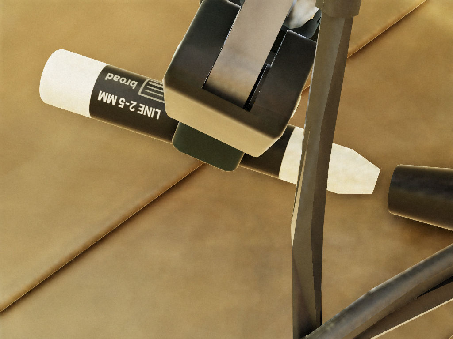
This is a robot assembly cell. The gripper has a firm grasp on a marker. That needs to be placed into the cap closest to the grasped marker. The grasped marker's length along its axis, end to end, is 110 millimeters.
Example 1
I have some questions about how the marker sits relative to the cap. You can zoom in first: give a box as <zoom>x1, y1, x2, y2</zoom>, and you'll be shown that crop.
<zoom>200, 40, 420, 260</zoom>
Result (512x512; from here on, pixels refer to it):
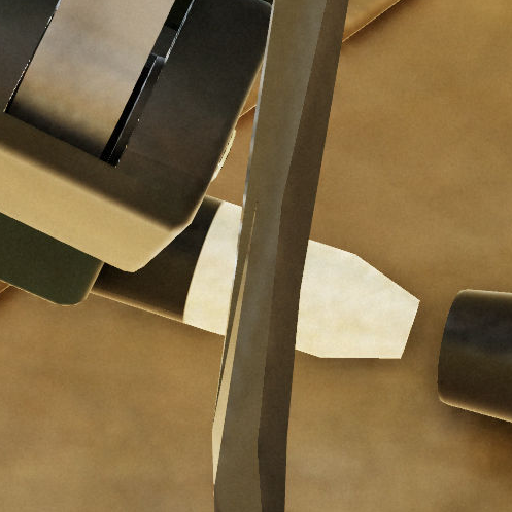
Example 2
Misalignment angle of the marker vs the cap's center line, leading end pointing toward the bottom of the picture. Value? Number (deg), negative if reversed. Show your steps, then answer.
Leading end at x=410, y=329
30 mm back along its center line: x=195, y=258
If it were straight, that would be at x=196, y=291
The difference has a component of 31.4 px toward the top of the picture
At about 7.38 px/mm, that's 31.4 / 7.38 = 4.3 mm
Its rear end leans asin(4.3 / 30) = 8° that way, so its leading end points toward the bottom of the picture
=> 8
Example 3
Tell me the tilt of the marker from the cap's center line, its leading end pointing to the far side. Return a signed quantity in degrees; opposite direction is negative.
11
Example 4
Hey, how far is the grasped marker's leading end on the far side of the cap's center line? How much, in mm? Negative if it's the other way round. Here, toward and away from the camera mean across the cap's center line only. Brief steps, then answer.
Leading end at x=410, y=329, cap at x=454, y=346
Gap along the axis ≈ 5.8 mm
Pushed straight in, it lands at x=453, y=337
Its miss has a component of 2.5 px to the near side
Scale that way ≈ 1.5 px/mm
Offset = 2.5 / 1.5 = 1.7 mm
=> -1.7
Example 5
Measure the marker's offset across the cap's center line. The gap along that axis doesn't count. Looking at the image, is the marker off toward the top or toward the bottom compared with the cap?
It's off toward the top of the image.
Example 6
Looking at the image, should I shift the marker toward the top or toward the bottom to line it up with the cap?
Shift it toward the bottom of the image.
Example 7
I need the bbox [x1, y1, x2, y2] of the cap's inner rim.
[439, 292, 468, 400]
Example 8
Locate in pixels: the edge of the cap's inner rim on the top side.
x=464, y=291
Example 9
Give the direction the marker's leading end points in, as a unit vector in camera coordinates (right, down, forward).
[0.94, 0.31, -0.17]
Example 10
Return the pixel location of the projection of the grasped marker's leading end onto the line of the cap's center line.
x=411, y=338
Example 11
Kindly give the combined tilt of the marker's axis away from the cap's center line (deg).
14°
